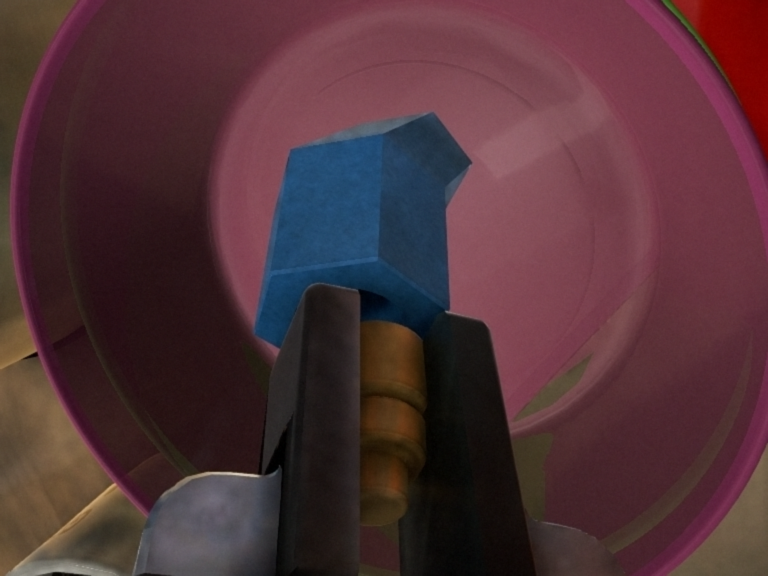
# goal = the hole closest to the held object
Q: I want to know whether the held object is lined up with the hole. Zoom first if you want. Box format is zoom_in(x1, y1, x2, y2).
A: zoom_in(150, 186, 540, 576)
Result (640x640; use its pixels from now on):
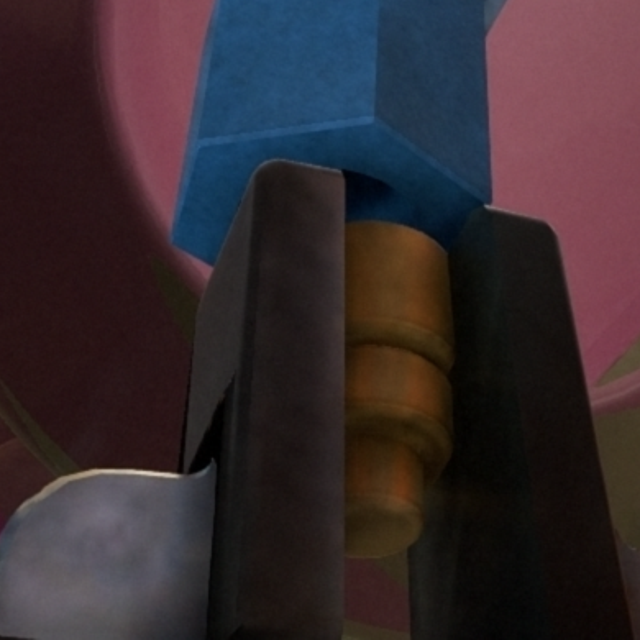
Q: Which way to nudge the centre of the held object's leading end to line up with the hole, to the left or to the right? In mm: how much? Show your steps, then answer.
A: Leading end at (367, 279), hole at (326, 226)
Gap along the axis ≈ 5.5 mm
Pushed straight in, it lands at (369, 228)
Its miss has a component of 43.4 px to the right
Scale that way ≈ 11.13 px/mm
Offset = 43.4 / 11.13 = 3.9 mm
Final answer: 3.9 mm left
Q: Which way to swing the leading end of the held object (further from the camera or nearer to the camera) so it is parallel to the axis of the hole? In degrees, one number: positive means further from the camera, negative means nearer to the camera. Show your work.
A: If it were straight, the held object would be seen about 57° from end-on
It's seen about 49° from end-on
Its back end leans 57 - 49 = 8° nearer to the camera, so its leading end points further from the camera
Final answer: -8
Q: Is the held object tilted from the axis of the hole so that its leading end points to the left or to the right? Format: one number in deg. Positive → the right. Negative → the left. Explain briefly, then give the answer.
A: Leading end at (367, 279)
20 mm back along its center line: (366, 482)
If it were straight, that would be at (359, 499)
The difference has a component of 5.9 px to the right
At about 13.3 px/mm, that's 5.9 / 13.3 = 0.4 mm
Its back end leans asin(0.4 / 20) = 1° that way, so its leading end points to the left
Final answer: -1
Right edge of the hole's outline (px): (419, 231)
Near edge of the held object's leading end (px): (372, 216)
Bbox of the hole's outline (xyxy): [235, 168, 417, 277]
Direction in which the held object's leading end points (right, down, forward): [-0.01, -0.68, 0.73]
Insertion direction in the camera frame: [0.02, -0.78, 0.63]
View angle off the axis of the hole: 54°
